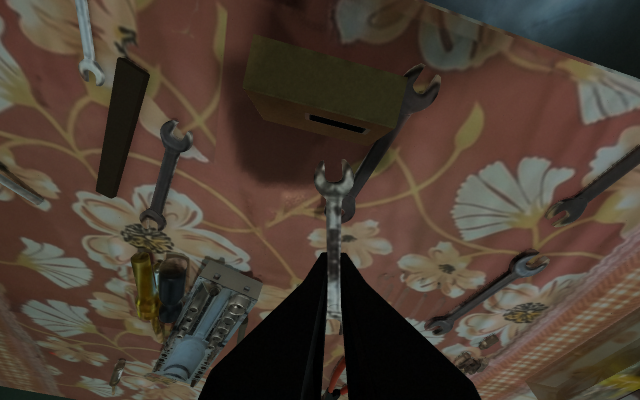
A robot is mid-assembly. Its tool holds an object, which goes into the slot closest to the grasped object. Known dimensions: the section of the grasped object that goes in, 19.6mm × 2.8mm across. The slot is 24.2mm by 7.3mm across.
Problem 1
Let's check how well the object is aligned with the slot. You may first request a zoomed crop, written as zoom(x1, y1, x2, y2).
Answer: zoom(190, 90, 410, 310)
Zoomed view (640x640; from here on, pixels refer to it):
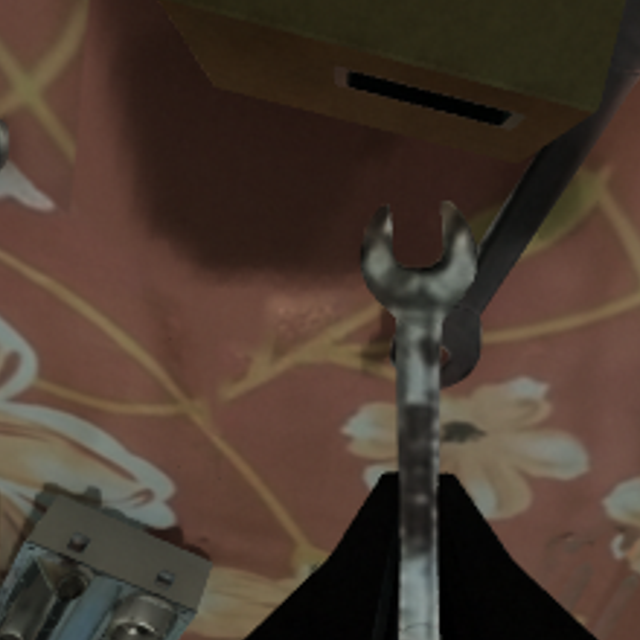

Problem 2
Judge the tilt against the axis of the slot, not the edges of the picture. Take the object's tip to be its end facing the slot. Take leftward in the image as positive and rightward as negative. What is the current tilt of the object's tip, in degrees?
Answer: 13°

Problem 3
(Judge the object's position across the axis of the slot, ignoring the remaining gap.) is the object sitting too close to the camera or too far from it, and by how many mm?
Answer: too far from the camera, 10.6 mm

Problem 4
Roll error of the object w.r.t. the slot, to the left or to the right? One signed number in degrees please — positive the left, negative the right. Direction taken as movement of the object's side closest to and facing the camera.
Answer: 7

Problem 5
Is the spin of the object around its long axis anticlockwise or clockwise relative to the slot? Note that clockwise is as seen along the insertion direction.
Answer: anticlockwise

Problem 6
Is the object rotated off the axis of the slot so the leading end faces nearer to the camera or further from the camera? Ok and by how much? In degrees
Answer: nearer, 11 degrees

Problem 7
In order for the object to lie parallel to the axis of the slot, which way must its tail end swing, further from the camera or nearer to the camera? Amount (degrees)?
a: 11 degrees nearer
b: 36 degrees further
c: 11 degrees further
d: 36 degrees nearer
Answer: a
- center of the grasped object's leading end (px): [417, 201]
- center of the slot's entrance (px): [427, 99]
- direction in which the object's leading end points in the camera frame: [-0.01, -0.97, -0.23]
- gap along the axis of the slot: 13.0 mm
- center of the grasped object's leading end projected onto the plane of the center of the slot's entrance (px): [436, 123]
